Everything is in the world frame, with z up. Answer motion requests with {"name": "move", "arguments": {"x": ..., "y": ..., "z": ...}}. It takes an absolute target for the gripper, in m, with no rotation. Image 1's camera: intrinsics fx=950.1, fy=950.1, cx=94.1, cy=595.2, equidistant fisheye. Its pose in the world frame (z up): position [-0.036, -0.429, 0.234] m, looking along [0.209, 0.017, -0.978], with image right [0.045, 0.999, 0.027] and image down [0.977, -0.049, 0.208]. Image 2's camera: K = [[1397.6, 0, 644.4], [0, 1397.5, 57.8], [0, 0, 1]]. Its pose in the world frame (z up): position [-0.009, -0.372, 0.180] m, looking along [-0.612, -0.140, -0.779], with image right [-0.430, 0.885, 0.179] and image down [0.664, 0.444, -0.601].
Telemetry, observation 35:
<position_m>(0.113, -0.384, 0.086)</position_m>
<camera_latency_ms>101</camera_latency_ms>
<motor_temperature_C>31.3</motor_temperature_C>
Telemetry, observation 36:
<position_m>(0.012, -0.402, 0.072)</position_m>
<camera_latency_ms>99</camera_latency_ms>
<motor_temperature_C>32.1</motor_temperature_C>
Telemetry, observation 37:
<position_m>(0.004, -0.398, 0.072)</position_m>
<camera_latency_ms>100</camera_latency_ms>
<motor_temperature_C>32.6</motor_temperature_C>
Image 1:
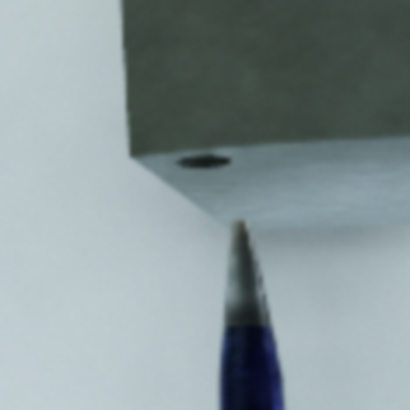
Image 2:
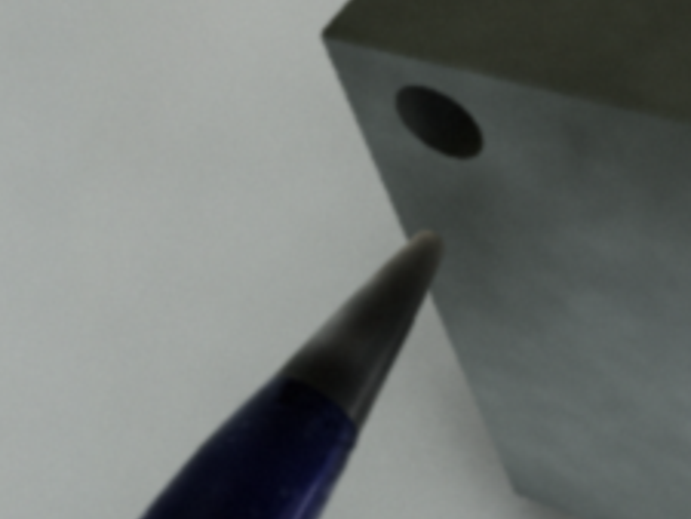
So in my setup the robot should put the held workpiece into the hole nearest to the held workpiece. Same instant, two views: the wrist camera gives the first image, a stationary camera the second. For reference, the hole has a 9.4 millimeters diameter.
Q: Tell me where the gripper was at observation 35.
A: (0.113, -0.384, 0.086)
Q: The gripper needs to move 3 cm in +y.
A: {"name": "move", "arguments": {"x": 0.004, "y": -0.368, "z": 0.072}}
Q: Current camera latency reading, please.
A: 100 ms
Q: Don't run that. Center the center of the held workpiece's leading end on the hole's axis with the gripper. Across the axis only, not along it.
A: {"name": "move", "arguments": {"x": 0.004, "y": -0.404, "z": 0.073}}
